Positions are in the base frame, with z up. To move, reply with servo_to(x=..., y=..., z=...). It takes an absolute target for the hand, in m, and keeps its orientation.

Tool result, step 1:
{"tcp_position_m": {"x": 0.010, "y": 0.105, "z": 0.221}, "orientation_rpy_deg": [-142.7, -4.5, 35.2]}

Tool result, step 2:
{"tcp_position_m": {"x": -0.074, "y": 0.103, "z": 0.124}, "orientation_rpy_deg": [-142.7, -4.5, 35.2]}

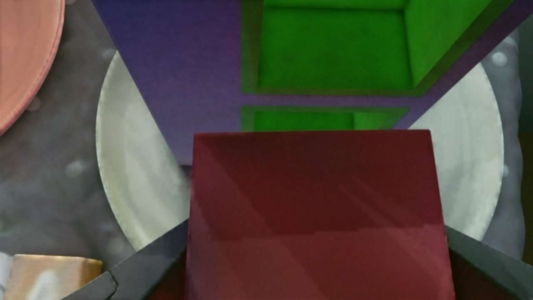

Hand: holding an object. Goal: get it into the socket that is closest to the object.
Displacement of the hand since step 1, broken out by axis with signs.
{"x": -0.084, "y": -0.002, "z": -0.097}
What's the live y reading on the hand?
0.103
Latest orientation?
[-142.7, -4.5, 35.2]
